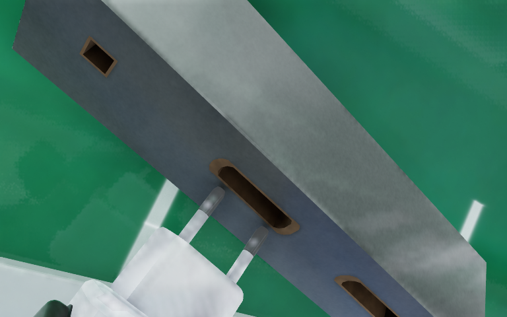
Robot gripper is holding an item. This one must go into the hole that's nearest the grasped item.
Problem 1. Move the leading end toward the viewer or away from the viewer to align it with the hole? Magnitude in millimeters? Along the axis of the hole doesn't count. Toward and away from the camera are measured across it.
7 mm toward
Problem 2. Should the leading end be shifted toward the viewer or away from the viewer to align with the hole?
toward
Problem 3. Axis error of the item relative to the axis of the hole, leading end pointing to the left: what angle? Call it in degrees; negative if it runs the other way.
-7
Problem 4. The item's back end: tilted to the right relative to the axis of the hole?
no
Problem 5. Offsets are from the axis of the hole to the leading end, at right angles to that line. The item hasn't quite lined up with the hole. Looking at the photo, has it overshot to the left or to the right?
It has overshot to the left.
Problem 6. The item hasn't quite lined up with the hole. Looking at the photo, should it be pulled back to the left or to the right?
It should be pulled back to the right.
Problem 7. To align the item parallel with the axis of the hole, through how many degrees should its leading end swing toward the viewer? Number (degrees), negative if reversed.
-14
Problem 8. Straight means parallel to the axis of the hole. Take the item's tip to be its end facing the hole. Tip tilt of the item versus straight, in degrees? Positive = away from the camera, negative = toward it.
-14°
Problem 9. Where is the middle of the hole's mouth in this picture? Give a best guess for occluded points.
x=255, y=198
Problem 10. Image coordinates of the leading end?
x=244, y=208
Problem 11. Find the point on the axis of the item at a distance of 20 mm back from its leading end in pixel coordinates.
x=203, y=265
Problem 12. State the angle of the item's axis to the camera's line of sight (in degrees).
73
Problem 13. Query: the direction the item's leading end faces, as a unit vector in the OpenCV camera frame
[0.55, -0.73, 0.40]
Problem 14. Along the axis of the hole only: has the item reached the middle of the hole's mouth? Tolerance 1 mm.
yes
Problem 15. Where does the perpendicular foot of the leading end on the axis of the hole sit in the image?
x=254, y=200
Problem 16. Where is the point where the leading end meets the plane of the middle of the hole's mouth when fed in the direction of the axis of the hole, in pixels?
x=245, y=206
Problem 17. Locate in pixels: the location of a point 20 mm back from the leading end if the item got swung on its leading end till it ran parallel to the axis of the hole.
x=213, y=266
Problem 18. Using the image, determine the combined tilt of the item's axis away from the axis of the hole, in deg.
16
